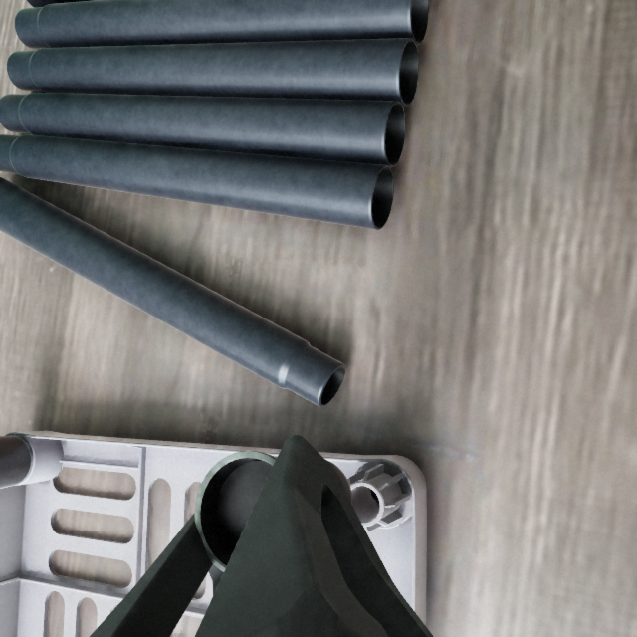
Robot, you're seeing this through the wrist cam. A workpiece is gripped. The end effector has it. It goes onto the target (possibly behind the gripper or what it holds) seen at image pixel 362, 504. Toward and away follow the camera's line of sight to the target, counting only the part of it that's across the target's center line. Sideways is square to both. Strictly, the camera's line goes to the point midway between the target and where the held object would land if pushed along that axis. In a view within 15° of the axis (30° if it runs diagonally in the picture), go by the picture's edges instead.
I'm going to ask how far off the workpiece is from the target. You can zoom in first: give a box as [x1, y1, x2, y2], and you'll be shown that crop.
[200, 350, 420, 570]
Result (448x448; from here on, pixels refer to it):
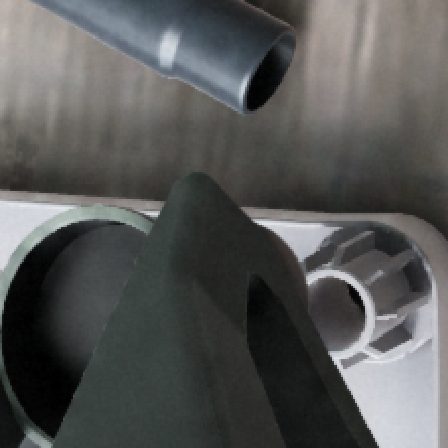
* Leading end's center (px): (236, 301)
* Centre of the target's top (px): (330, 313)
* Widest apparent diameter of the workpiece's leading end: 170 px
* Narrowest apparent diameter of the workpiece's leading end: 149 px
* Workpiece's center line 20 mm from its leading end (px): (174, 316)
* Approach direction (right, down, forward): [0.38, 0.09, 0.92]
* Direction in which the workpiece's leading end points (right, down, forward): [0.38, 0.18, 0.91]
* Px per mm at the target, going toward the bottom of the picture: 6.6
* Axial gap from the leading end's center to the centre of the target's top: 29.5 mm
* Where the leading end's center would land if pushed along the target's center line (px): (307, 268)
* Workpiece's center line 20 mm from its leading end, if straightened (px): (174, 330)

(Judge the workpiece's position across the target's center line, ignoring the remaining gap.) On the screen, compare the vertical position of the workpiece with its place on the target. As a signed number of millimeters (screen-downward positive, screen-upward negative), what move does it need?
+7.8 mm

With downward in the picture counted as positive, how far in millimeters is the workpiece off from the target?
-7.8 mm

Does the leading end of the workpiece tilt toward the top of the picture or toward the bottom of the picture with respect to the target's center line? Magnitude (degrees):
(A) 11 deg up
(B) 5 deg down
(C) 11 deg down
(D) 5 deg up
B

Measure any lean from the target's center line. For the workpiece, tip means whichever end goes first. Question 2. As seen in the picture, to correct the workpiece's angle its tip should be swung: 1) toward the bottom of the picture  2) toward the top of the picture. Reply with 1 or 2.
2
